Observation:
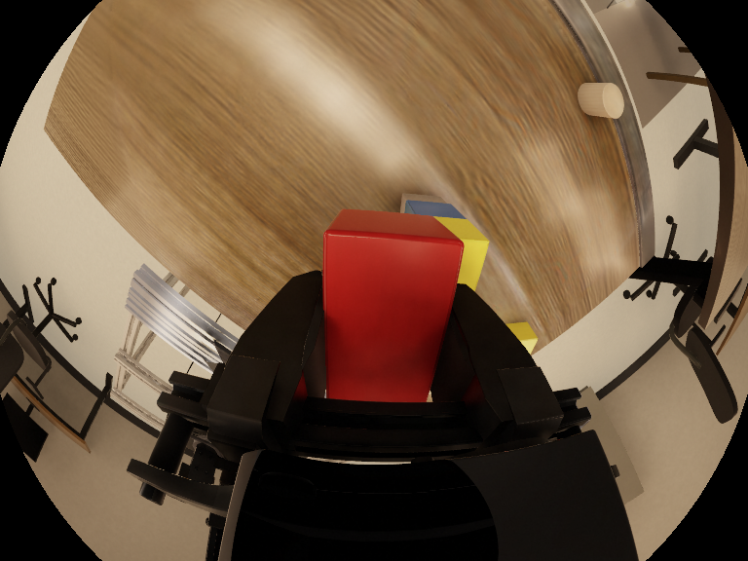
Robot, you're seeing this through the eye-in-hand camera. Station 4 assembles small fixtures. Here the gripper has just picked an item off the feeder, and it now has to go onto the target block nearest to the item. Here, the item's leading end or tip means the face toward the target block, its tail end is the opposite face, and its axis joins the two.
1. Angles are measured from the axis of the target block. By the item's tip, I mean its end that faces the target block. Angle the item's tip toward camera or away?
toward
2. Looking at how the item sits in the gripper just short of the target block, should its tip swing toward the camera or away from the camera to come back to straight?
Its tip should swing 9° toward the camera.
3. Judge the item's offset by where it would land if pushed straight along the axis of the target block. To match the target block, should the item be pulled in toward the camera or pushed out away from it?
Pushed out
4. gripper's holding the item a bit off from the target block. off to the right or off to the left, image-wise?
to the left
